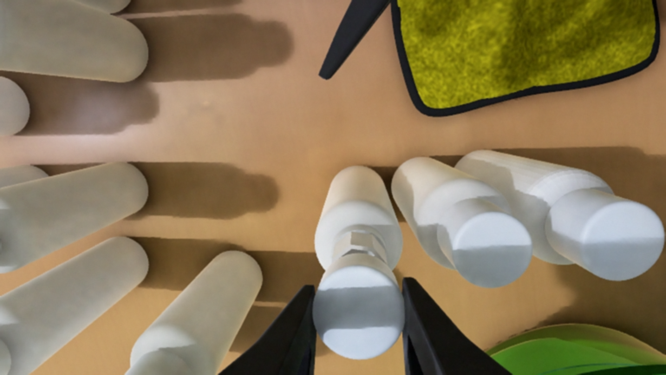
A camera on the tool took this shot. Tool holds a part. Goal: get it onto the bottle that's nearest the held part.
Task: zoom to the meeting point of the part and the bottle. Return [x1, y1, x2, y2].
[230, 185, 420, 375]
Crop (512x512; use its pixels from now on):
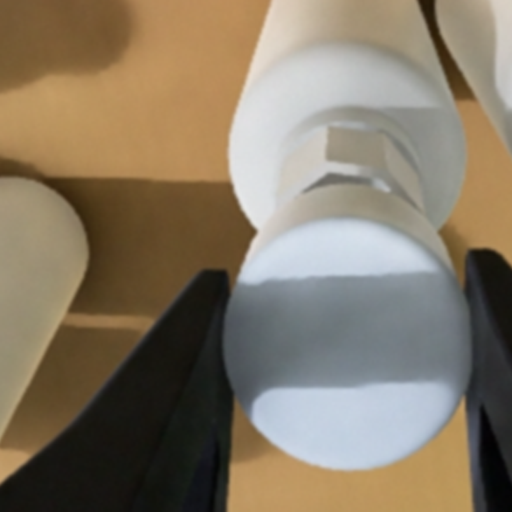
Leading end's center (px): (347, 290)
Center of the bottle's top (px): (347, 235)
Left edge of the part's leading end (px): (241, 290)
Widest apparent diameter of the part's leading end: 217 px
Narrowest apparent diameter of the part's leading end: 211 px
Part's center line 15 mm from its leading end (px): (347, 324)
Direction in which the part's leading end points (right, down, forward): [0.07, 0.03, 1.00]
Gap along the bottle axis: 8.8 mm
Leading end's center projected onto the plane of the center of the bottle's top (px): (347, 258)
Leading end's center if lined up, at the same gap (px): (348, 266)

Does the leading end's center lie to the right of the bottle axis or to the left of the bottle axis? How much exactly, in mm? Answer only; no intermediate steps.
0.1 mm left

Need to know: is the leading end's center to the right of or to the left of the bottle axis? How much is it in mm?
0.1 mm left

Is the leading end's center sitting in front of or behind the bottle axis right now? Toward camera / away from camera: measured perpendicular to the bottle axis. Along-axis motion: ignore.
Behind

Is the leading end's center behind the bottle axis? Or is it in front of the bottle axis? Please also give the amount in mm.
3.0 mm behind

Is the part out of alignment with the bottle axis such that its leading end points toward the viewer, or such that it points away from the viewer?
Away

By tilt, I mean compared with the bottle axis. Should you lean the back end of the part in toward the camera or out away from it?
away
